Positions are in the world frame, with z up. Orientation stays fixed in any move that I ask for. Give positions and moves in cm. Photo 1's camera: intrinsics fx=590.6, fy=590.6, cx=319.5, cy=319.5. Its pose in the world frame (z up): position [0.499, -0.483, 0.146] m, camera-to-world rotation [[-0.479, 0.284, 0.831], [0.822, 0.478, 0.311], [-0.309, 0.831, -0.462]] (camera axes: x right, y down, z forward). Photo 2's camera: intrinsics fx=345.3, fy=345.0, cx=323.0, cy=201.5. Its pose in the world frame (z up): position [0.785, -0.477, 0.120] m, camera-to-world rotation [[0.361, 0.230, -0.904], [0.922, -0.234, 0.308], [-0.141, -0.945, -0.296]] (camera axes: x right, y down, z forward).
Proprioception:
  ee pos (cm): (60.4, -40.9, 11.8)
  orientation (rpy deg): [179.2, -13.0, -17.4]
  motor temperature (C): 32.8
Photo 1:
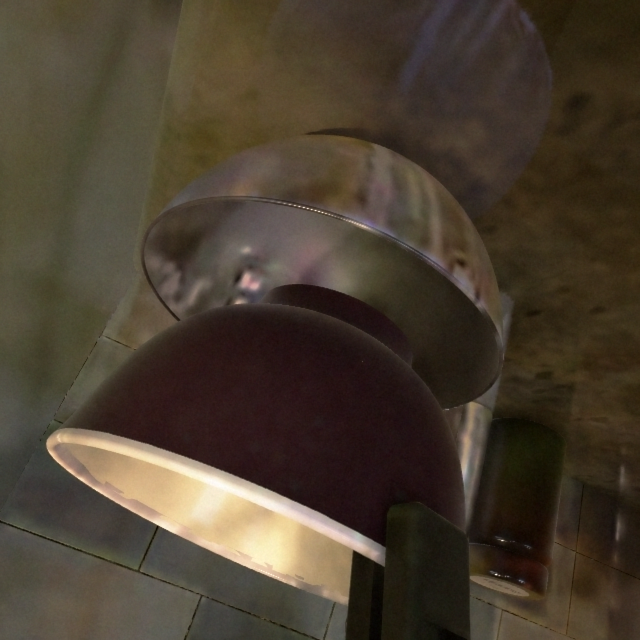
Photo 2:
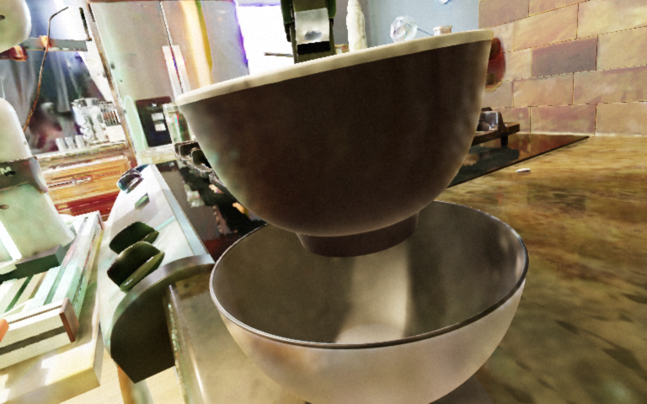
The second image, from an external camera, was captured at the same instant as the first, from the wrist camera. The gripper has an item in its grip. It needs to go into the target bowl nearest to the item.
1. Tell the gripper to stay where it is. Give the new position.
(60.4, -40.9, 11.8)
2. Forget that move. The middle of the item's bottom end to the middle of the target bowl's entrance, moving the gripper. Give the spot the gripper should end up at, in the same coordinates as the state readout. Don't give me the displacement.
(61.3, -41.3, 11.5)
